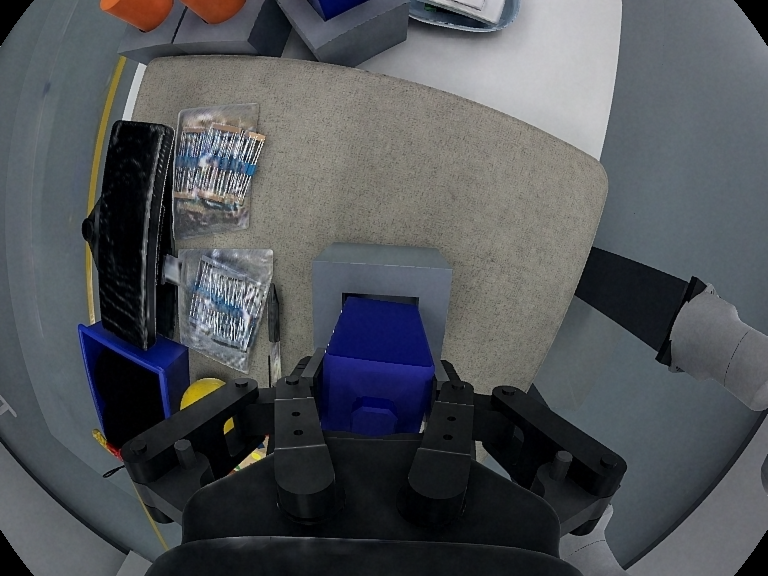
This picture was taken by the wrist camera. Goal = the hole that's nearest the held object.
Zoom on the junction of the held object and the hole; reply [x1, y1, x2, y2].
[240, 240, 470, 470]
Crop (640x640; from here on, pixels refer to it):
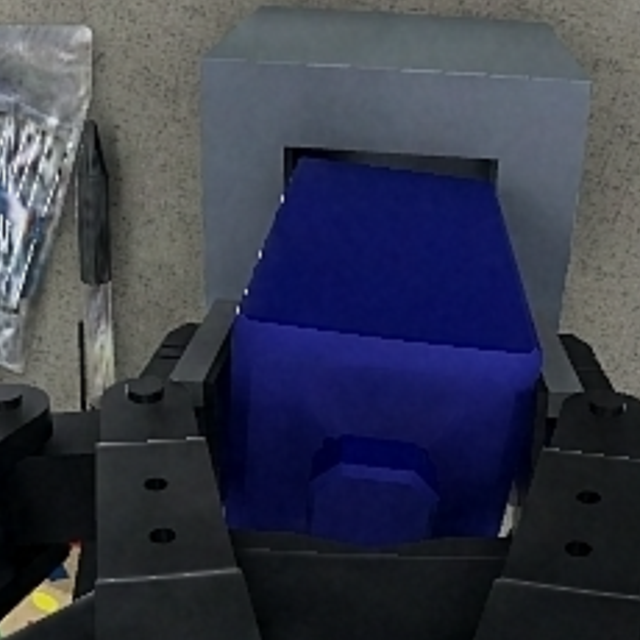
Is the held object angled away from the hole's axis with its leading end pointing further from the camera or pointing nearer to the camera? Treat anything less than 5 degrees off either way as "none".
none
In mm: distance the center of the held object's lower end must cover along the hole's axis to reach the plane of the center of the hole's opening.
5.7 mm
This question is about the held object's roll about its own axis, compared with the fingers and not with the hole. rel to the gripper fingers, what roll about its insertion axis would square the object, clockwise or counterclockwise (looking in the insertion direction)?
counterclockwise
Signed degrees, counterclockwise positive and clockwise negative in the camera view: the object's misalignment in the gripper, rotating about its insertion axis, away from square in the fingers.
-6°
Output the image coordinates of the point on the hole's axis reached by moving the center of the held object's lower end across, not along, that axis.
(384, 260)
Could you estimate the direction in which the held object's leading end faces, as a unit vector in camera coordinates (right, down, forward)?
[0.01, -0.26, 0.96]
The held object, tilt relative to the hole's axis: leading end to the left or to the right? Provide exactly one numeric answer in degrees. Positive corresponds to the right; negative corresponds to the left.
-1
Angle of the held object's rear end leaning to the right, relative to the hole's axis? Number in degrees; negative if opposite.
+1
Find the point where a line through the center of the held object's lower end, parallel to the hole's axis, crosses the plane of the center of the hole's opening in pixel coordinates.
(385, 248)
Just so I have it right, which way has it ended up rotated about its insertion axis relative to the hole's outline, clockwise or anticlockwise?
Clockwise
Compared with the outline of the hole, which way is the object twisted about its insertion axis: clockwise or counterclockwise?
It's twisted clockwise.
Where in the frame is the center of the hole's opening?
(385, 250)
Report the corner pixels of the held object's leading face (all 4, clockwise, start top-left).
(298, 154), (495, 180), (463, 352), (281, 329)
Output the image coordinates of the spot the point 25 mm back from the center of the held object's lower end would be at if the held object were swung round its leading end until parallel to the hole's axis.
(379, 310)
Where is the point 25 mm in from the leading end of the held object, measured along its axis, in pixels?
(381, 307)
